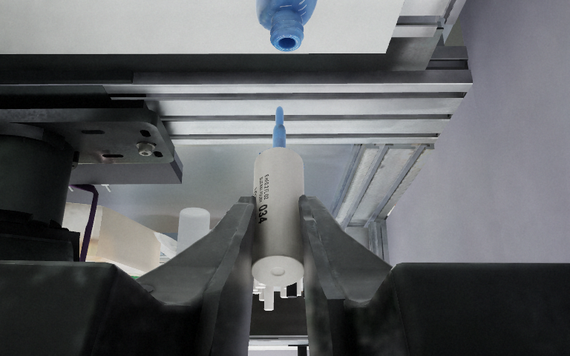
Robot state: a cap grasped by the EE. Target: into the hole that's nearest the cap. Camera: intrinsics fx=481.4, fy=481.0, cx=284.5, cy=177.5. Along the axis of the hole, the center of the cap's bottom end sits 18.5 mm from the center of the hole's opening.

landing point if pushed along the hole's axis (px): (279, 67)
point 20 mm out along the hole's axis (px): (287, 89)
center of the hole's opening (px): (287, 43)
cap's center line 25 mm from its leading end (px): (279, 148)
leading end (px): (279, 107)
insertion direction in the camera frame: [0.00, -0.93, 0.37]
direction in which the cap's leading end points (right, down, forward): [0.00, -0.68, 0.73]

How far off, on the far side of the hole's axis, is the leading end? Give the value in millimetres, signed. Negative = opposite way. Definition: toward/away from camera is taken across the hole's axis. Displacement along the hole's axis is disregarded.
15.3

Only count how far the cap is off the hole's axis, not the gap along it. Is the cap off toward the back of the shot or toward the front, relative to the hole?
Toward the back

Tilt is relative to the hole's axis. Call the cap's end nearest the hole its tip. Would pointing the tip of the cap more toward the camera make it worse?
No

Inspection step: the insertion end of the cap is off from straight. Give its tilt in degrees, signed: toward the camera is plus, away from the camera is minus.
-25°
